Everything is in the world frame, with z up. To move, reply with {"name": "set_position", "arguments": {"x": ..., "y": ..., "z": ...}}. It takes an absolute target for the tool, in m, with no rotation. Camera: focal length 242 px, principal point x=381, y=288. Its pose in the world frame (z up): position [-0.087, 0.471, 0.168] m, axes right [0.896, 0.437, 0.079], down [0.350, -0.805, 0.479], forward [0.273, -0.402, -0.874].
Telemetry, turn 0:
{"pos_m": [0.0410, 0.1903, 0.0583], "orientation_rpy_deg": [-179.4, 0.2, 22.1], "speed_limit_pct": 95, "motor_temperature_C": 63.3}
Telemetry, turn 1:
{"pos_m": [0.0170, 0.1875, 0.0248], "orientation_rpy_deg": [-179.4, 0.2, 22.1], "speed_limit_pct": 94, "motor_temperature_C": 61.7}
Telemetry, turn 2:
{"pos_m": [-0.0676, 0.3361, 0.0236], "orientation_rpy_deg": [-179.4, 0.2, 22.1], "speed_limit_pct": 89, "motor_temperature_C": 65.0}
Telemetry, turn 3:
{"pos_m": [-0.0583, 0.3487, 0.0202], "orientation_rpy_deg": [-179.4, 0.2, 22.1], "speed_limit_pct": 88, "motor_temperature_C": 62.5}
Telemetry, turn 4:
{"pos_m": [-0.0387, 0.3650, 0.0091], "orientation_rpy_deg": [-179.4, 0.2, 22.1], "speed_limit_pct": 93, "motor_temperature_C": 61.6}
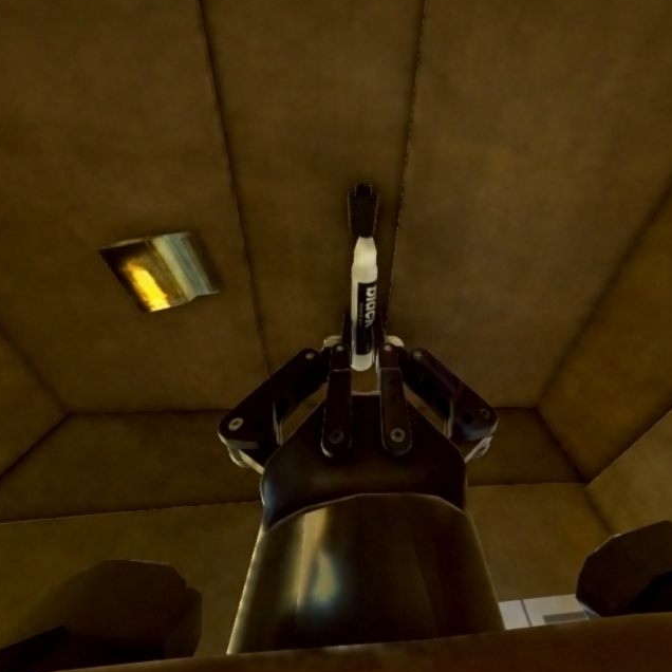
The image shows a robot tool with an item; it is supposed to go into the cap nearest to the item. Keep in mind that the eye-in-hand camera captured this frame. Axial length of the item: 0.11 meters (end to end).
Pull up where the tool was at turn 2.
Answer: [-0.0676, 0.3361, 0.0236]
